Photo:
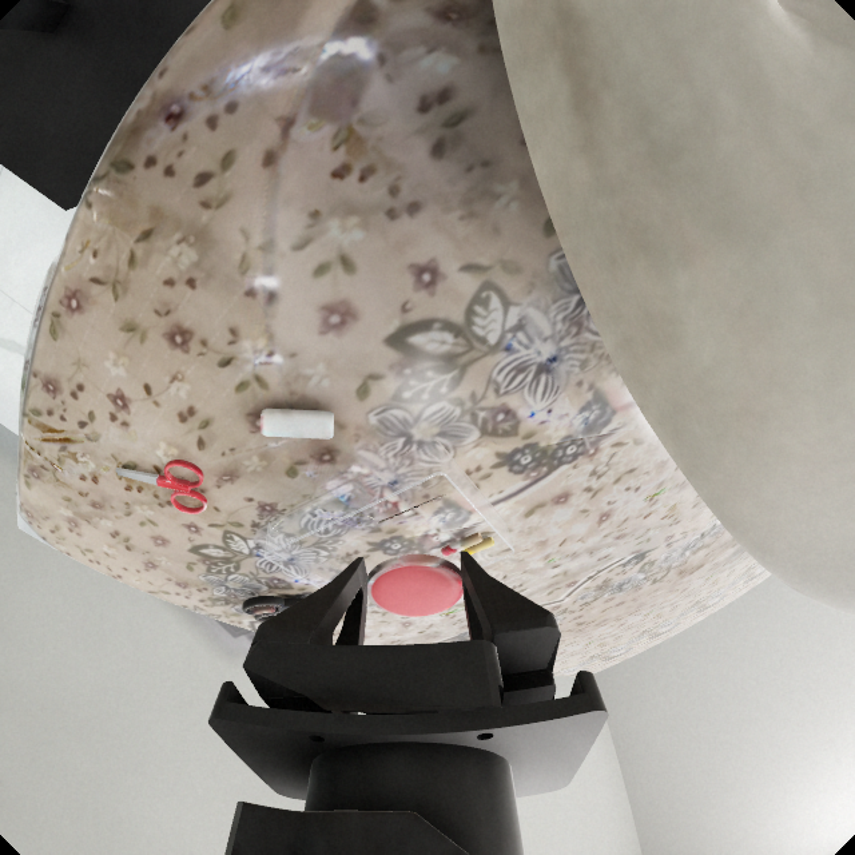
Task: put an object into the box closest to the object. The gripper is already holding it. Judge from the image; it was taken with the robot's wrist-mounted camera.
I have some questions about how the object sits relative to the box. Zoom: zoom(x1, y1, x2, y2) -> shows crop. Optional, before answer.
zoom(210, 280, 660, 730)
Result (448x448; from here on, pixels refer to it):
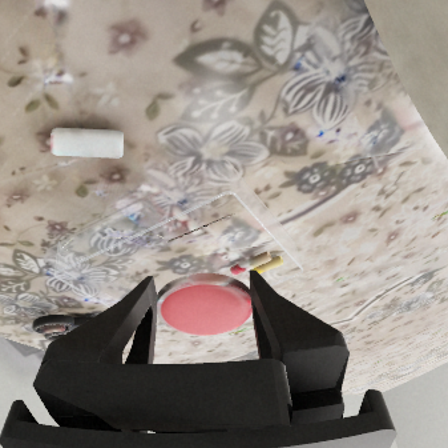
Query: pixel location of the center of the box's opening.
(182, 277)
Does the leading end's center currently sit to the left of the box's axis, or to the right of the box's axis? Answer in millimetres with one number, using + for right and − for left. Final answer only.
9.5
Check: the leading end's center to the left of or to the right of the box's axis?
right
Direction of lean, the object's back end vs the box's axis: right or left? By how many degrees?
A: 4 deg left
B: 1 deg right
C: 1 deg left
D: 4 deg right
A
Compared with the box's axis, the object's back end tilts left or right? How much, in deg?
4 deg left
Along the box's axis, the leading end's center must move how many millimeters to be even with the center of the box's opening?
15.4 mm
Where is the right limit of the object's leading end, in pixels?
(253, 299)
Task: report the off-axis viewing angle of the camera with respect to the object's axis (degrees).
54
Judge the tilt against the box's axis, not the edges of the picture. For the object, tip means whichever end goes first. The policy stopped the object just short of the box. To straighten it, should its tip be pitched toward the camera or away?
Its tip should be pitched toward the camera.
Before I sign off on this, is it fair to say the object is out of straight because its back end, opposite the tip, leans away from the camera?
No
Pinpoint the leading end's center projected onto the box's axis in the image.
(185, 304)
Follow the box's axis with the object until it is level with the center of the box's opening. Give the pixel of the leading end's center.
(201, 275)
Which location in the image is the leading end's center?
(204, 302)
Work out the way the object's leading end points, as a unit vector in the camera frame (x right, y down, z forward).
[-0.05, -0.53, 0.84]
